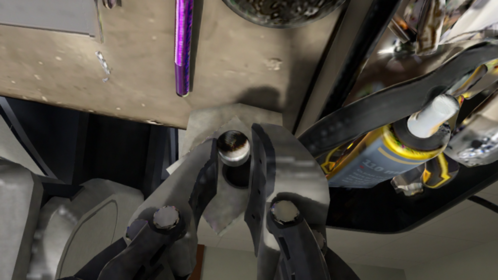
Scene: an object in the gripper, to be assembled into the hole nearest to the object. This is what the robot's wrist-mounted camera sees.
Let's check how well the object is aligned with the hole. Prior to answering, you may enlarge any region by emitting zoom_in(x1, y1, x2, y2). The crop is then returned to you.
zoom_in(170, 120, 270, 220)
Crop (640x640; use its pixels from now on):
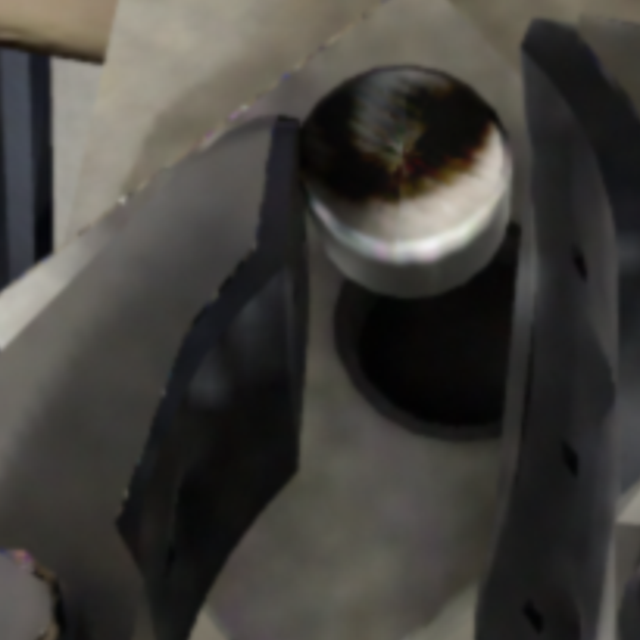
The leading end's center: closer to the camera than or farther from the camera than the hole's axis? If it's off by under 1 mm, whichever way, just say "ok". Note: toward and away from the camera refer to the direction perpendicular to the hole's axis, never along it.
farther
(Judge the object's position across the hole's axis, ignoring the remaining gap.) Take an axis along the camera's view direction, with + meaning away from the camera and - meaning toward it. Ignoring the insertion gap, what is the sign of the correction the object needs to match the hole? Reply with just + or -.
-
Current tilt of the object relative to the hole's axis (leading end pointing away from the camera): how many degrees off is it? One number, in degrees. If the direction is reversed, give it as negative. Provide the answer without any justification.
4.4
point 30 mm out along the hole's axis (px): (448, 214)
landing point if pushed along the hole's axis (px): (422, 270)
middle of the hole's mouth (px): (461, 323)
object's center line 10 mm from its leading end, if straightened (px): (403, 168)
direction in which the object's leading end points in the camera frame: [-0.03, 0.28, 0.96]
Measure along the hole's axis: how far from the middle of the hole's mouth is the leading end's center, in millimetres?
Hard to tell when looking along the axis: roughly 10 to 26 mm. A look from the side would settle it.
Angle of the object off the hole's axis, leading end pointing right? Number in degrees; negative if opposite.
-1.2
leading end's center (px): (411, 211)
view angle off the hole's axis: 14.3 deg
